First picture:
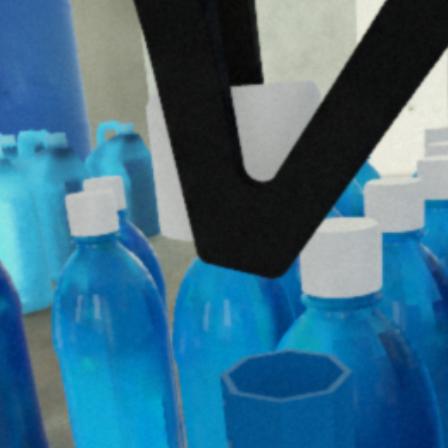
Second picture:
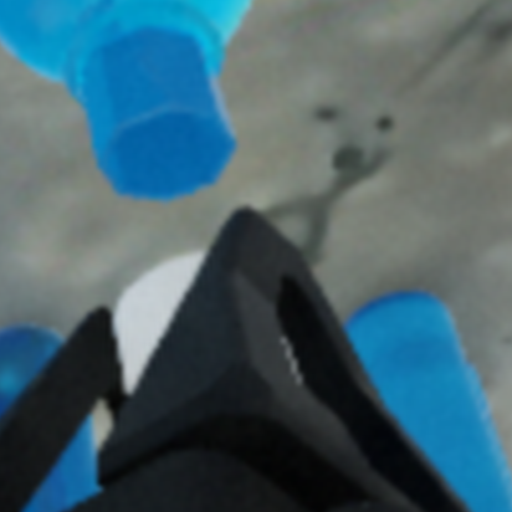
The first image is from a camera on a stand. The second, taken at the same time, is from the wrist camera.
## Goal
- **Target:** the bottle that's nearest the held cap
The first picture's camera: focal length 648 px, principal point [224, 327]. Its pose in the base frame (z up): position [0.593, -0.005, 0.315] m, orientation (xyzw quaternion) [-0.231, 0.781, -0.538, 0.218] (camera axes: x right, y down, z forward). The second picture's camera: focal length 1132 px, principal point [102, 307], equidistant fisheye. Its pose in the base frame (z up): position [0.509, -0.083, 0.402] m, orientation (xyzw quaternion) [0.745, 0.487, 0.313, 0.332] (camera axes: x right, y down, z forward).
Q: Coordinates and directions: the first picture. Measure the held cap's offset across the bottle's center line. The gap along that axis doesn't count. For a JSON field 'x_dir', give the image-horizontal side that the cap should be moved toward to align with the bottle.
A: right
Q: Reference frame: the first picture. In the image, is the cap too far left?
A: Yes
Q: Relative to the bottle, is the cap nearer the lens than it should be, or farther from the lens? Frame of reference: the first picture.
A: Farther
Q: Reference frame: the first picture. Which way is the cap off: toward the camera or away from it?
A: Away from the camera, 6 mm.
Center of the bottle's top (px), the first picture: [285, 373]
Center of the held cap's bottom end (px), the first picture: [242, 223]
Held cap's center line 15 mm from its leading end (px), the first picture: [236, 141]
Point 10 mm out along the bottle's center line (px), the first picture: [281, 324]
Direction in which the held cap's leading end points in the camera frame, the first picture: [0.08, 0.94, 0.33]
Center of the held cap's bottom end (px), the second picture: [204, 309]
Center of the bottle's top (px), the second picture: [167, 154]
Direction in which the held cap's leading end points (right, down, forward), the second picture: [-0.14, -0.79, 0.59]
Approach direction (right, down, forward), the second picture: [-0.14, -0.80, 0.58]
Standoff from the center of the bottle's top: 29 mm
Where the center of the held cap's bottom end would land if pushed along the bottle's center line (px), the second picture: [173, 184]
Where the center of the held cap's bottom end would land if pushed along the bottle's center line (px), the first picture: [253, 363]
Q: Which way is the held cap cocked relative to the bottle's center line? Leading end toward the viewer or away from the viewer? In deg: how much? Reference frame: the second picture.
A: Away, 1°
